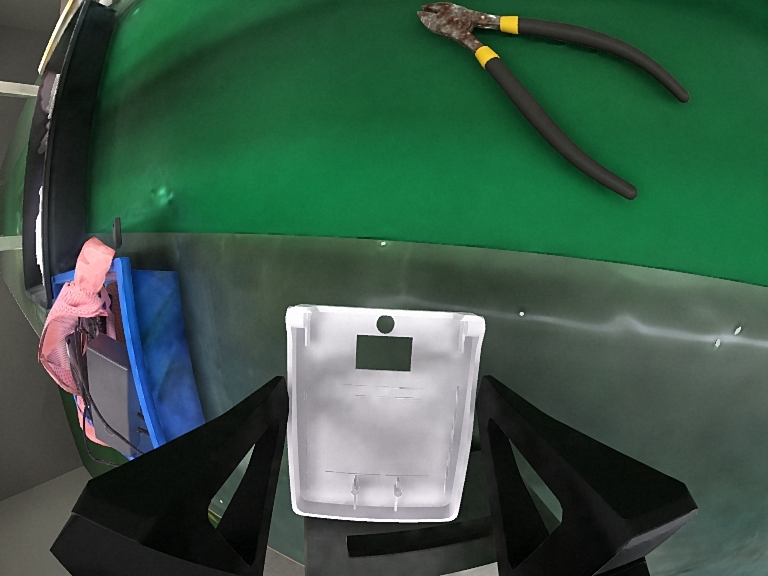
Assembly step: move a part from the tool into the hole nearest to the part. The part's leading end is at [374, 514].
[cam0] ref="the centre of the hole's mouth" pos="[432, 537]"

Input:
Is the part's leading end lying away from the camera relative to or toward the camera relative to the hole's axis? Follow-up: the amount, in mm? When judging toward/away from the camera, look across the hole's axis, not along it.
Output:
5 mm away
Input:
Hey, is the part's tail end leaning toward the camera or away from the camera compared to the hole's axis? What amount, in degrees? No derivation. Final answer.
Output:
6° away
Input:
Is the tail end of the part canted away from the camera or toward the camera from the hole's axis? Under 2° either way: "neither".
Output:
away
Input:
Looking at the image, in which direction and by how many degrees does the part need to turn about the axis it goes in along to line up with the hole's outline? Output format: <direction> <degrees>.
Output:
counterclockwise 10
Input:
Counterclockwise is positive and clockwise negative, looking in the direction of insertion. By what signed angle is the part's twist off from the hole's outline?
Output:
-10°
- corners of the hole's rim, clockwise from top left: [345, 535], [501, 512], [512, 529], [348, 557]
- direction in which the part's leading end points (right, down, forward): [-0.05, 1.00, 0.06]
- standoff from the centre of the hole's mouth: 5 mm
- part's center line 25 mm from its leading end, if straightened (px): [377, 472]
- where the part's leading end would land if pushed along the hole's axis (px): [374, 522]
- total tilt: 6°
